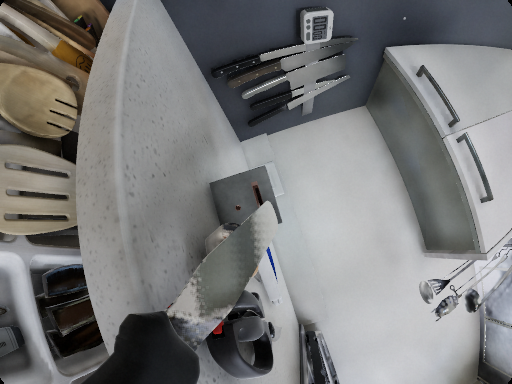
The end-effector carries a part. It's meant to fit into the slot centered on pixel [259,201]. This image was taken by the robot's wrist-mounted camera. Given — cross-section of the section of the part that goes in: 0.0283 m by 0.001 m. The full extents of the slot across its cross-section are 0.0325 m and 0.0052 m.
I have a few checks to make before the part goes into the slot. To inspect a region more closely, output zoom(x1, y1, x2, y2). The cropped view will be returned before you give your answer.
zoom(180, 130, 320, 270)
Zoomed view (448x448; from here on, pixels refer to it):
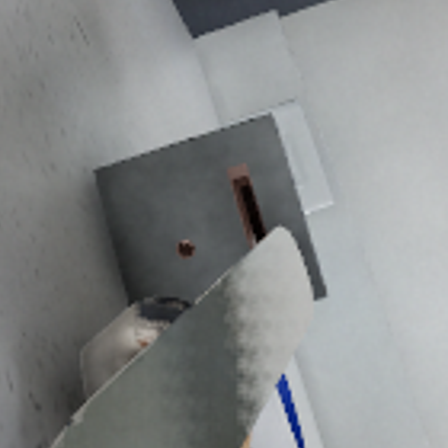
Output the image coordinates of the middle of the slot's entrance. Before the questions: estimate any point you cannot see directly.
(254, 228)
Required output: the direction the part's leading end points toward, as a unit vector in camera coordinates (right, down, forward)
[0.29, -0.22, 0.93]
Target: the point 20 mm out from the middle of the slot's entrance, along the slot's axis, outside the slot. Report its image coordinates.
(246, 224)
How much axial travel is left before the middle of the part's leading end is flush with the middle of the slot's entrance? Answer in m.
Hard to tell when looking along the axis: probably 0.0000 to 0.0100 m. A side view would settle it.
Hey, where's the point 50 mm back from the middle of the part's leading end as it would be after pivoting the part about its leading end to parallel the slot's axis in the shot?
(292, 260)
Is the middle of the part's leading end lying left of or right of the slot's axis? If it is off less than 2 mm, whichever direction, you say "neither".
Right
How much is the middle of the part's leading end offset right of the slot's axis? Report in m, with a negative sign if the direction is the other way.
0.0144
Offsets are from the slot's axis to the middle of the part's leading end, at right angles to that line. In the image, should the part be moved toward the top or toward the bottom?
Top
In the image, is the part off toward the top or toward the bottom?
Bottom
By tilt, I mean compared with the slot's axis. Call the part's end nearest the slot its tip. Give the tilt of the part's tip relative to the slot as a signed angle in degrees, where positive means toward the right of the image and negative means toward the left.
+10°
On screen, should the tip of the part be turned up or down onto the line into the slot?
down
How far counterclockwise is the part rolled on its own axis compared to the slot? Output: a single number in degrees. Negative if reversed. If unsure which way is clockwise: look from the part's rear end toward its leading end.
1
